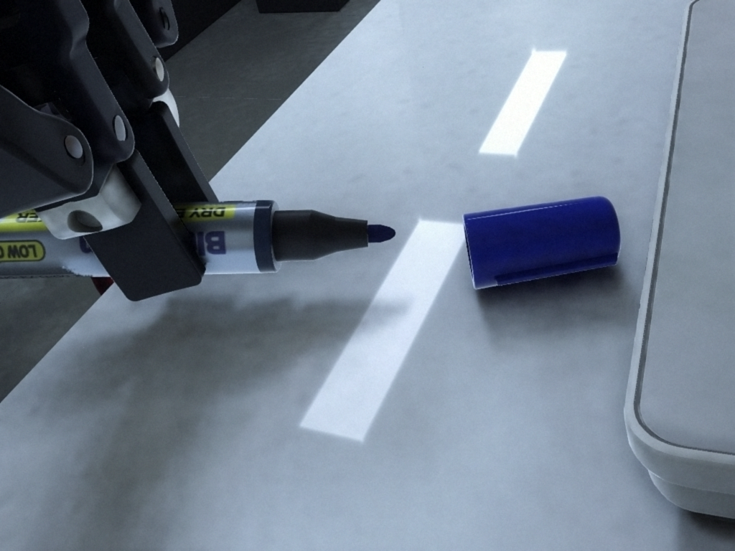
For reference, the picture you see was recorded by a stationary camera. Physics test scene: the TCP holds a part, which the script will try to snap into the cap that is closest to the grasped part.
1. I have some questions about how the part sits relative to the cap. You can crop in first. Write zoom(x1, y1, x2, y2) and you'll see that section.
zoom(300, 110, 580, 390)
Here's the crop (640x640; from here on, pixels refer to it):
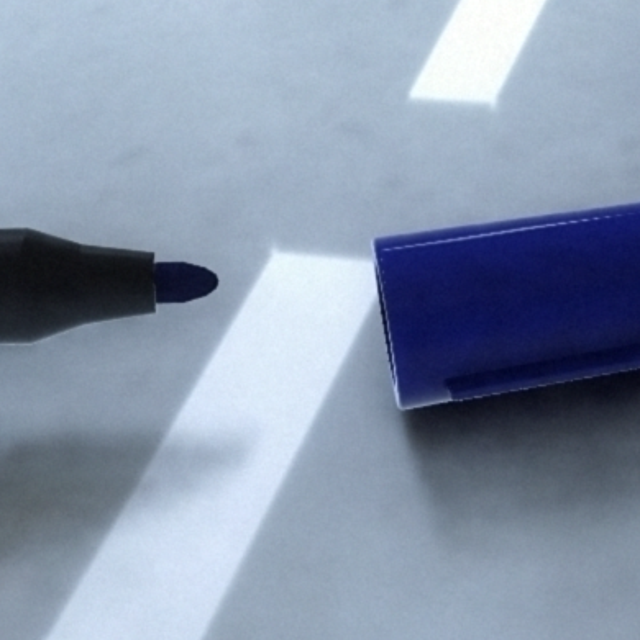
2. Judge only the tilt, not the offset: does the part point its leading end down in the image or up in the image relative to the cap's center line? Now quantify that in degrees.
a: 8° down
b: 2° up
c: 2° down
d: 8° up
a
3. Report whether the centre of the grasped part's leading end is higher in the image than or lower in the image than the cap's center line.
higher
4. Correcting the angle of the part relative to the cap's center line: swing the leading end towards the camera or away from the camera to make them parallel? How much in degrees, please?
towards, 1°
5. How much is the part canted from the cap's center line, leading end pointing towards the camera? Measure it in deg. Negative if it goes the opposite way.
-1
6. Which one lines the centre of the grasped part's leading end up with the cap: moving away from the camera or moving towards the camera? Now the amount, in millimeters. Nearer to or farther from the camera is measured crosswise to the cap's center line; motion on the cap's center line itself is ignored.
Hard to tell from this view: somewhere between 15 mm towards and 3 mm away. I'd look again from closer, or from another side.
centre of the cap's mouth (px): [385, 324]
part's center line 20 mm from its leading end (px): [38, 285]
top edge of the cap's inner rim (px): [374, 260]
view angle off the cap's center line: 88°
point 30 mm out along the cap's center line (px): [108, 369]
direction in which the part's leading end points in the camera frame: [1.00, -0.02, -0.07]
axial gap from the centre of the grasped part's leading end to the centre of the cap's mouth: 17 mm
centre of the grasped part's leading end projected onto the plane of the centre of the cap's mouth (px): [372, 255]
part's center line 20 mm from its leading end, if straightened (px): [41, 310]
